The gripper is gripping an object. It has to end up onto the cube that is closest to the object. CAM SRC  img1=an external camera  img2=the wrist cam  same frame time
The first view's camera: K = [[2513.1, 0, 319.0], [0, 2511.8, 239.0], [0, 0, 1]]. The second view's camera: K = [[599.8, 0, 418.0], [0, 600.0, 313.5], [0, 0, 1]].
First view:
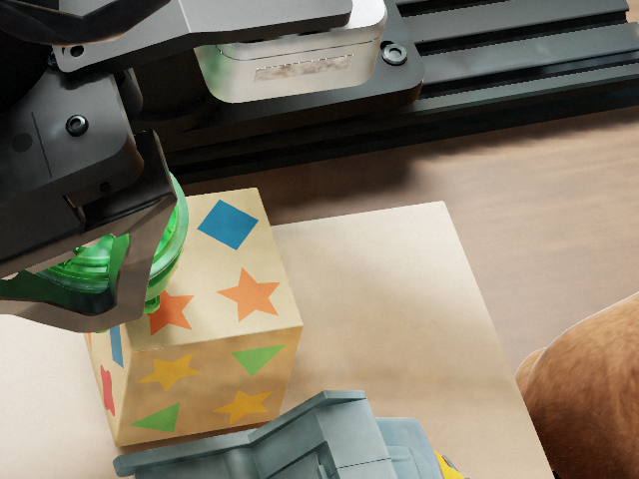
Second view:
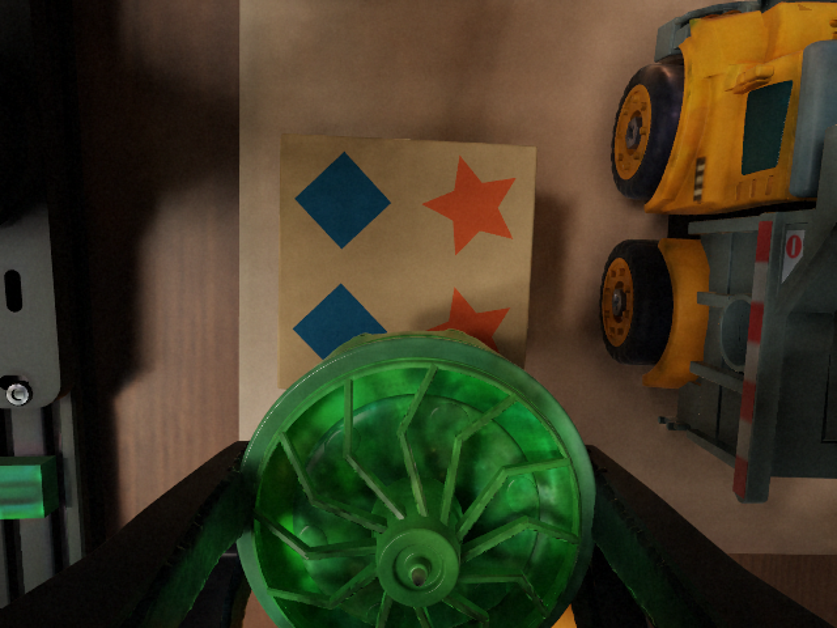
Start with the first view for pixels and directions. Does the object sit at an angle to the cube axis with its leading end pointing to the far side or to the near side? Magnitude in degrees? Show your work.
If it were straight, the object would be seen about 36° from end-on
It's seen about 37° from end-on
Its back end leans 37 - 36 = 1° to the far side, so its leading end points to the near side
=> Near side, 1°
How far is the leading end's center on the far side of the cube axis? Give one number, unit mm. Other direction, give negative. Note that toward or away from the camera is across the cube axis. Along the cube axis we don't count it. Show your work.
Leading end at [86, 259], cube at [196, 265]
Gap along the axis ≈ 14.5 mm
Pushed straight on, it lands at [82, 290]
Its miss has a component of 43.6 px to the near side
Scale that way ≈ 2.92 px/mm
Offset = 43.6 / 2.92 = 14.9 mm
=> -14.9
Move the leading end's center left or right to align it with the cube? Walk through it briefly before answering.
Leading end at [86, 259], cube at [196, 265]
Gap along the axis ≈ 14.5 mm
Pushed straight on, it lands at [82, 290]
Its miss has a component of 108.7 px left
Scale that way ≈ 3.62 px/mm
Offset = 108.7 / 3.62 = 30.0 mm
=> Right
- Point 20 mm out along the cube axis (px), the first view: [205, 222]
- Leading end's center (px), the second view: [415, 463]
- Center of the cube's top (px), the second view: [405, 269]
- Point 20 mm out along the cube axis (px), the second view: [407, 273]
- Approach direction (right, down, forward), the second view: [-0.04, -0.11, 0.99]
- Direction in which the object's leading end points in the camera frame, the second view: [-0.02, -0.12, 0.99]
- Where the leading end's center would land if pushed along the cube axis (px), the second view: [412, 437]
